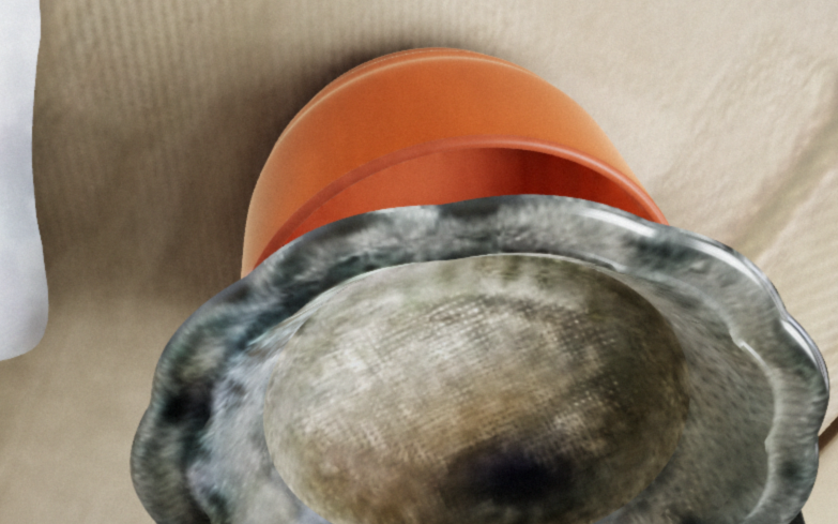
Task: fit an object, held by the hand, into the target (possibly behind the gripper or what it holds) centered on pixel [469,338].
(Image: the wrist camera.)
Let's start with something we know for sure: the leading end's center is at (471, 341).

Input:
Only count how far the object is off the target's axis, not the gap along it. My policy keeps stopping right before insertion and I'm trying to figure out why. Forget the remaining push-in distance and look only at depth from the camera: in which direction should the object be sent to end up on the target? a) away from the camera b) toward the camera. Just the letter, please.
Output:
a
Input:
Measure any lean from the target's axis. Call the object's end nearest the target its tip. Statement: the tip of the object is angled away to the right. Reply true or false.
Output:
true
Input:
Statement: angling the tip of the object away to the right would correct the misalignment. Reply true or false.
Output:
false
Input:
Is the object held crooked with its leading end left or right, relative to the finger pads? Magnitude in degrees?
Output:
4° left
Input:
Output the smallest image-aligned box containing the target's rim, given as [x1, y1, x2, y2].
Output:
[250, 150, 673, 485]
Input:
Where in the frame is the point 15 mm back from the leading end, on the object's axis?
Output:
(478, 411)
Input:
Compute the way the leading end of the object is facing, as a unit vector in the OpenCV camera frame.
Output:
[-0.08, -0.63, 0.77]
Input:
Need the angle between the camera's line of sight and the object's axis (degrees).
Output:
41
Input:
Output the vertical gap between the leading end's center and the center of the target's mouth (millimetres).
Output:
8.4
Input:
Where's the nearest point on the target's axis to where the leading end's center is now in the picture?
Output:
(478, 372)
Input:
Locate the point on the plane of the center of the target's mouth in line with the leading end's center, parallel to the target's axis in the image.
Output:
(462, 308)
